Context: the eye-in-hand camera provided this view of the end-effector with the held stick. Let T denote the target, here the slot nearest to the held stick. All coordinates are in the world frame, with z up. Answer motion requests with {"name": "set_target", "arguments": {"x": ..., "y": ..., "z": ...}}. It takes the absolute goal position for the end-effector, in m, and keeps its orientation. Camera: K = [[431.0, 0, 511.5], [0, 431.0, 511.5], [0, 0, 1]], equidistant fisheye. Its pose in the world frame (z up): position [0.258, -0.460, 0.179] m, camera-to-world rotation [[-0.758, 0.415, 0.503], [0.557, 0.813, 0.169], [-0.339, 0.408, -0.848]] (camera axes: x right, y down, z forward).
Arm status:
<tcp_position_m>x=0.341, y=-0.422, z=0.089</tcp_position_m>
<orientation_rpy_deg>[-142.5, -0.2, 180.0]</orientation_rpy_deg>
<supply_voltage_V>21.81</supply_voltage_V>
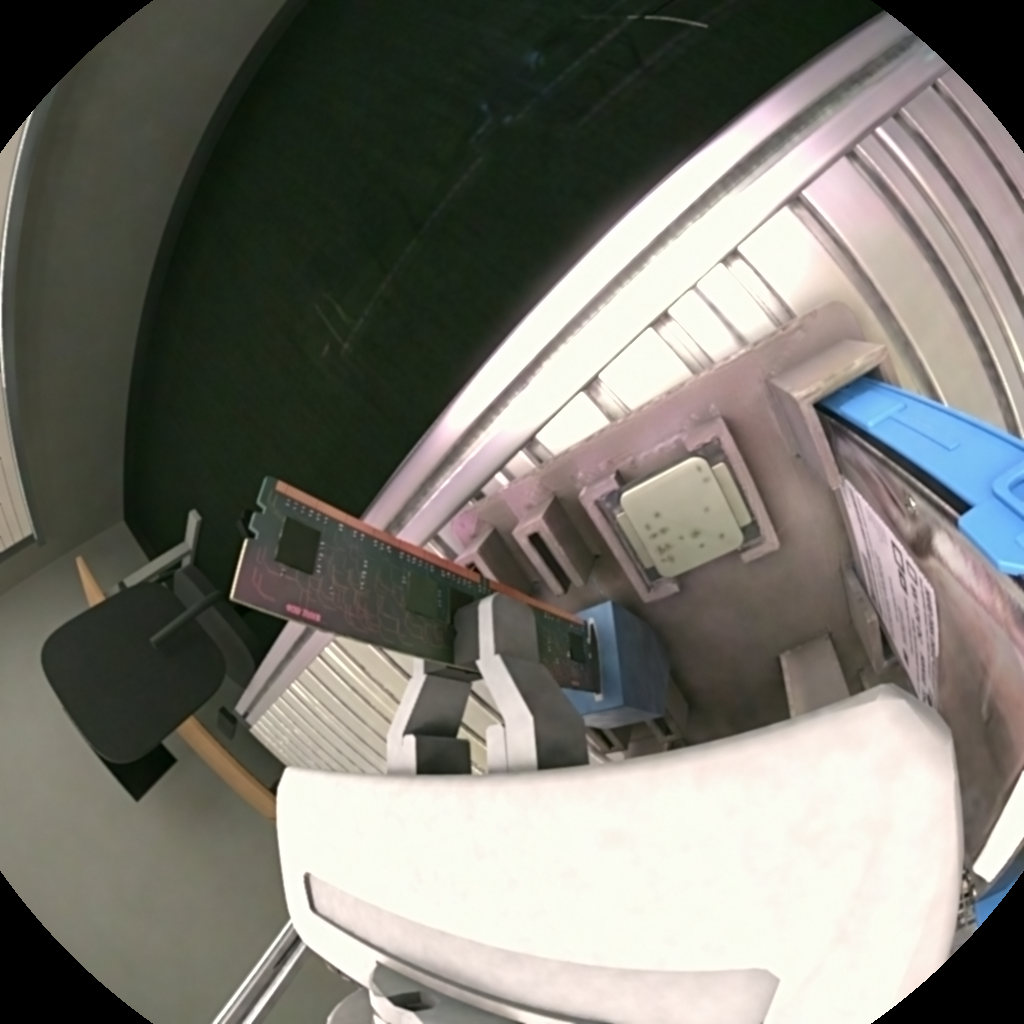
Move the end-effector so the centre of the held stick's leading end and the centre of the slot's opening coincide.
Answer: {"name": "set_target", "arguments": {"x": 0.341, "y": -0.419, "z": 0.087}}
